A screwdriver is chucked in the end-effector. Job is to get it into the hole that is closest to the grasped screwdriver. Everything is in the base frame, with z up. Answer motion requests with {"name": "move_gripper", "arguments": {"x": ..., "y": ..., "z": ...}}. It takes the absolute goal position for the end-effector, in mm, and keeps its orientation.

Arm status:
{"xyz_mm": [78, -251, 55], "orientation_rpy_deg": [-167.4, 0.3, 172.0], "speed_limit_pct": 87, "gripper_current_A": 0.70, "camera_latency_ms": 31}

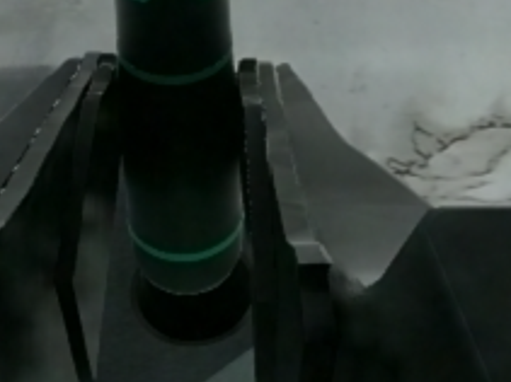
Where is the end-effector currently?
[78, -251, 55]
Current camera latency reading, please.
31 ms
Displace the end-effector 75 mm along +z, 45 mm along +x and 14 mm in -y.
{"name": "move_gripper", "arguments": {"x": 123, "y": -265, "z": 130}}
